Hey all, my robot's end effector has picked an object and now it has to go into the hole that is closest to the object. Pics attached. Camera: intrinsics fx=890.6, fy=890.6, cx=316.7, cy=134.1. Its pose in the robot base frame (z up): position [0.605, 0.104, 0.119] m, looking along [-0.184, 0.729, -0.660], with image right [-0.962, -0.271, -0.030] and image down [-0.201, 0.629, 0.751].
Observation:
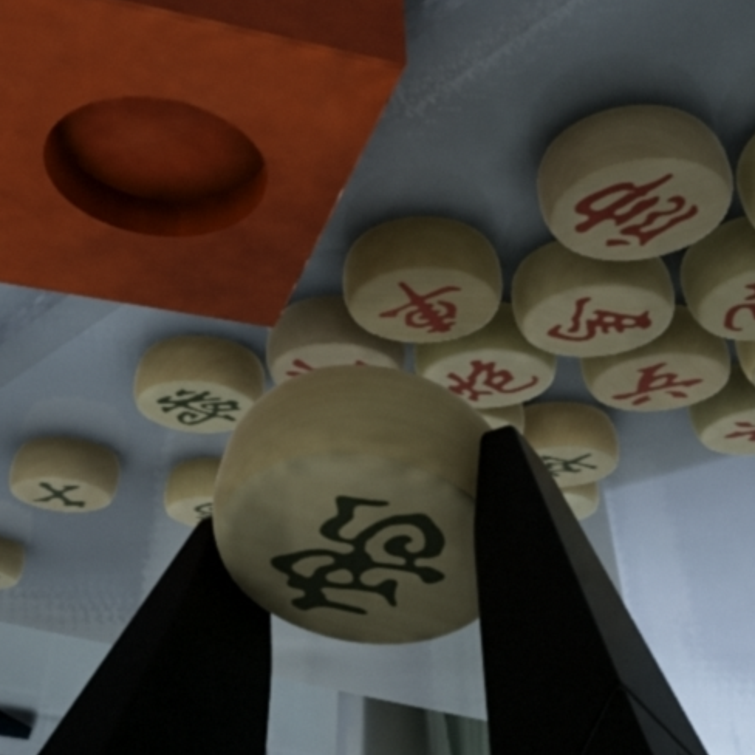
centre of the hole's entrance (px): (156, 173)
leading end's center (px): (369, 463)
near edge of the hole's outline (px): (152, 96)
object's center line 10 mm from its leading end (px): (362, 532)
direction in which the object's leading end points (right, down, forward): [0.13, -0.48, 0.87]
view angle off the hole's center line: 52°
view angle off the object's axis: 49°
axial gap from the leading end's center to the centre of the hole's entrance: 49.1 mm
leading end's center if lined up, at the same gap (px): (100, 465)
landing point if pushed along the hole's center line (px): (366, 165)
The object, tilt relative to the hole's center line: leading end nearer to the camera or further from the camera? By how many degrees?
further, 19°
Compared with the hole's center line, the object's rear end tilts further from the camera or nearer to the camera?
nearer
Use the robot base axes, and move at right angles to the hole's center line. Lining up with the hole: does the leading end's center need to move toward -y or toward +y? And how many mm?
+y, 12.6 mm
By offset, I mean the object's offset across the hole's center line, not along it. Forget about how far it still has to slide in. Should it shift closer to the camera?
No
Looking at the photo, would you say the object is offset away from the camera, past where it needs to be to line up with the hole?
No
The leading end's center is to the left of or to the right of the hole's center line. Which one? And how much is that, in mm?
right, 34.5 mm
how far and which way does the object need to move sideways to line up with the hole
34.5 mm left
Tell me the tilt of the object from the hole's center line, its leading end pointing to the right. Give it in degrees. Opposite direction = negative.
8
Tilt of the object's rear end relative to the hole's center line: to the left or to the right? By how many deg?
left, 8°
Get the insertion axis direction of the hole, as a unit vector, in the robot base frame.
[0.00, 0.00, -1.00]
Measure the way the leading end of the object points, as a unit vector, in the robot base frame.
[-0.19, 0.29, -0.94]
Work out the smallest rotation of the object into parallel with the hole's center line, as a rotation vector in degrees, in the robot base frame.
[-17, -11, 0]
